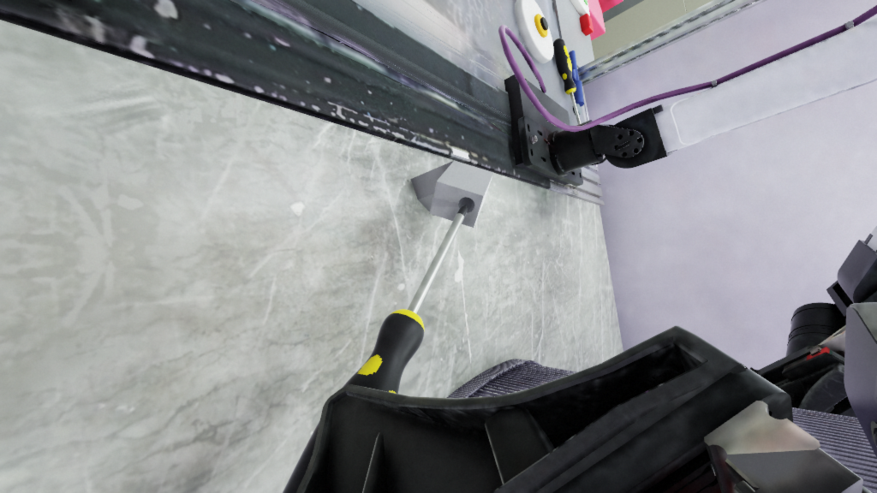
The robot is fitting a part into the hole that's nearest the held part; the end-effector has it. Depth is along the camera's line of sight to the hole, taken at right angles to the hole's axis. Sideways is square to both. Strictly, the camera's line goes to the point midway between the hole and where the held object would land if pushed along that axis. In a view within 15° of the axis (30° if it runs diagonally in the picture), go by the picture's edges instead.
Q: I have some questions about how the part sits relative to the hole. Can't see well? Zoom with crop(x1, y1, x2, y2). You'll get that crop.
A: crop(400, 160, 500, 260)
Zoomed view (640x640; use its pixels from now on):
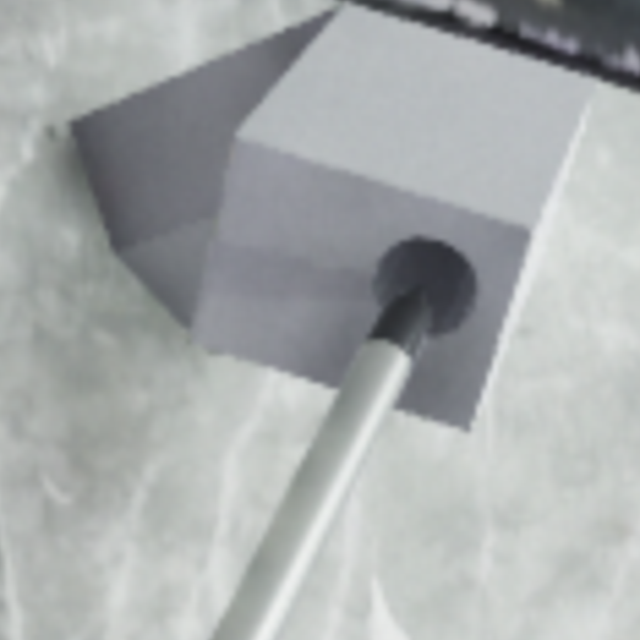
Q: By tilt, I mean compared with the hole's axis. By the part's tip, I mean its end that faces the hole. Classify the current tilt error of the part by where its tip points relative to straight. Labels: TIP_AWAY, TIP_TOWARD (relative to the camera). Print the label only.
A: TIP_TOWARD
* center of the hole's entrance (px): (425, 287)
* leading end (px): (420, 288)
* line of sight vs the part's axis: 39.0°
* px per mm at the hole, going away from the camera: 8.3
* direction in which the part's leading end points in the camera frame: [0.33, -0.65, 0.68]
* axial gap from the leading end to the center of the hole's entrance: 0.8 mm
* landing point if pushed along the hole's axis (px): (421, 285)
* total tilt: 14.9°
